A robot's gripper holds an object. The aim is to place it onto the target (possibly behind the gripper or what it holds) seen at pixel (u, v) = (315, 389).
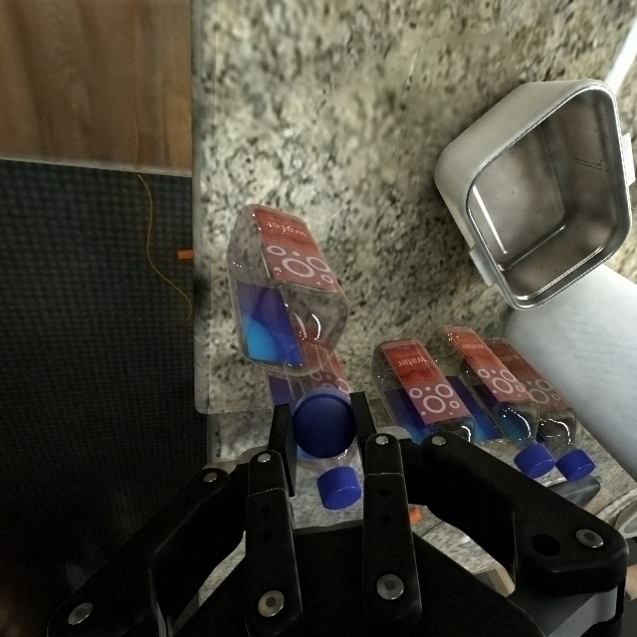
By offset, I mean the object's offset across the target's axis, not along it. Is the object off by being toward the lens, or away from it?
Away from the lens, 5 mm.
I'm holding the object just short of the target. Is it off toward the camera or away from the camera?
It's off away from the camera.
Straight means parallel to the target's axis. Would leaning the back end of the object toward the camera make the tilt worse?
Yes
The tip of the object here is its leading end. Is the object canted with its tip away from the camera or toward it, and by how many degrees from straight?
Tip away from the camera, 41°
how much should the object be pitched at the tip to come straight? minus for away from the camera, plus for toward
+41°
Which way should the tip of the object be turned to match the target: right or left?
Left
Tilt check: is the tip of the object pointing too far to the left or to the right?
right
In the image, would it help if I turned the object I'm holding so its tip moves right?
No
